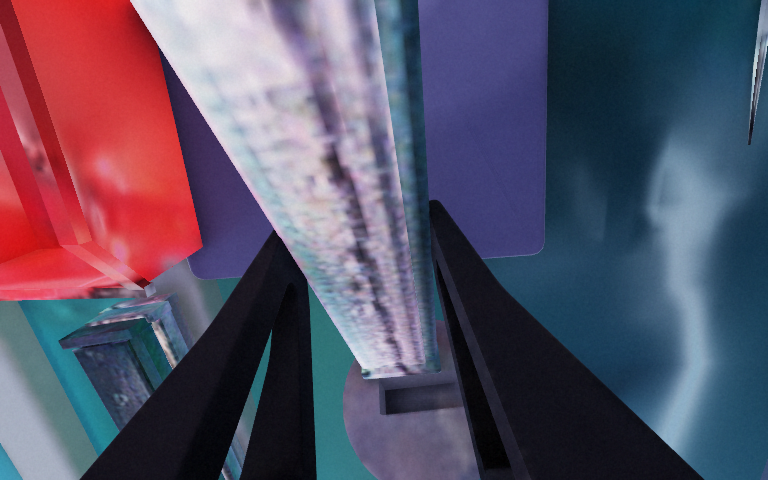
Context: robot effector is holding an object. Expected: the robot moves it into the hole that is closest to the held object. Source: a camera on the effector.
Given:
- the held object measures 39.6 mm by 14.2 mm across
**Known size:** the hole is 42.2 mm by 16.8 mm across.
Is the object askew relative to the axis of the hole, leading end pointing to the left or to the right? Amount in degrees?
1° left
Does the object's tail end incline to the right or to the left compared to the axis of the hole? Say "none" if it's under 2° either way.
none
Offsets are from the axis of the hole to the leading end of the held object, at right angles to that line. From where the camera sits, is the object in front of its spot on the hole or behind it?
behind
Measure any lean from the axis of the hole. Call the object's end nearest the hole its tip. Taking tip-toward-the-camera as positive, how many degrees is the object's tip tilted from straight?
-3 degrees
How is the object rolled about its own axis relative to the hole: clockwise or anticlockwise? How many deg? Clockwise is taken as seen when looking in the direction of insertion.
1° clockwise
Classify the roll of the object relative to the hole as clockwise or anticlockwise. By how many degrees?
1° clockwise
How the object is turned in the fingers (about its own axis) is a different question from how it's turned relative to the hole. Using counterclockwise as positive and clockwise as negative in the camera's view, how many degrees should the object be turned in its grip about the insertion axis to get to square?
+2°
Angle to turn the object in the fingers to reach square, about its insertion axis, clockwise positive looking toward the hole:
-2°
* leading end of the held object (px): (401, 362)
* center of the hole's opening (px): (421, 391)
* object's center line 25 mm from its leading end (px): (395, 344)
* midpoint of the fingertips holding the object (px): (359, 224)
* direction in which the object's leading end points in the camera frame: [0.15, 0.63, 0.76]
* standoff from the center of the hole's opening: 1.2 mm
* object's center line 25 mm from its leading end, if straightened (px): (393, 341)
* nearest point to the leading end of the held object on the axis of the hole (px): (421, 391)
